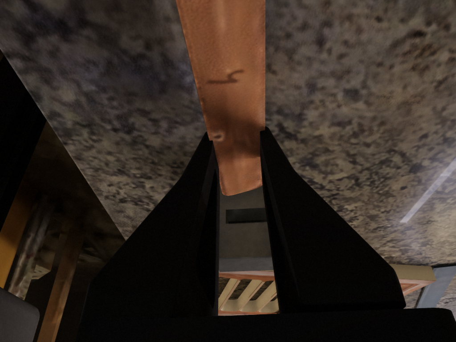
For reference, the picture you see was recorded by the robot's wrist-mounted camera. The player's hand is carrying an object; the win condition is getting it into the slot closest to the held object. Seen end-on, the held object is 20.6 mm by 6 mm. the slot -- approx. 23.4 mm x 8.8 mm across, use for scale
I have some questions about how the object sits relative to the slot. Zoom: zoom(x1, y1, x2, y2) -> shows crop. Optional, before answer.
zoom(130, 30, 340, 240)
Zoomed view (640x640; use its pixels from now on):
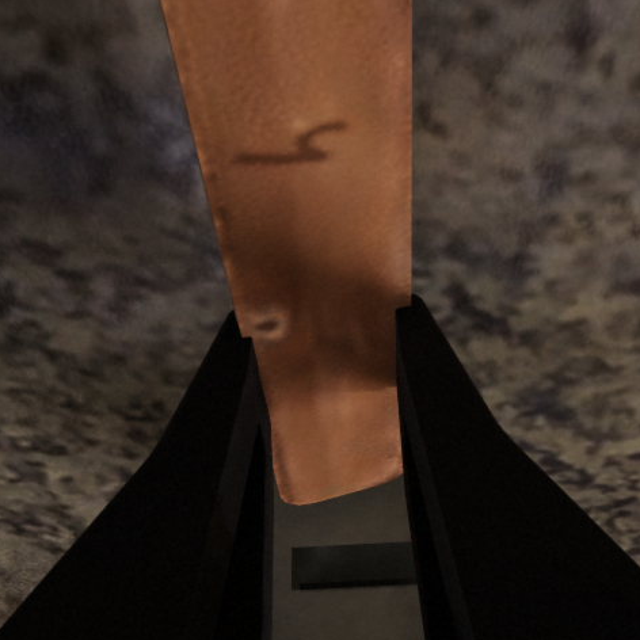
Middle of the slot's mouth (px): (355, 565)
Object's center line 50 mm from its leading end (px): (318, 276)
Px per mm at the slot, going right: 5.5
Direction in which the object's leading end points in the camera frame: [0.09, 0.50, 0.86]
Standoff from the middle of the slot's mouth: 31 mm
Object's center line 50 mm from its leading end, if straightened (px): (313, 250)
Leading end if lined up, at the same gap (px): (344, 474)
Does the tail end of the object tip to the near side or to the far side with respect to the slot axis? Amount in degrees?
Near side, 4.7°
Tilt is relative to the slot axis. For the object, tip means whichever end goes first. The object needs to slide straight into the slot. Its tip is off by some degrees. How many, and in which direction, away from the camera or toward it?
4.7 degrees, away from the camera.
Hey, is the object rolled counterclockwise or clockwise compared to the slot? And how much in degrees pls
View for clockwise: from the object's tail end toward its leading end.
Counterclockwise, 13.9°
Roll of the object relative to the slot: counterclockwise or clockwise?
Counterclockwise
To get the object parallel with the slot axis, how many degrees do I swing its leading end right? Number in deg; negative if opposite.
0.2
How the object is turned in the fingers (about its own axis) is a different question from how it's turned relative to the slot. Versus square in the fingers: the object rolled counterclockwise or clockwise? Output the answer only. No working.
Counterclockwise
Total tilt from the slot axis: 4.7°
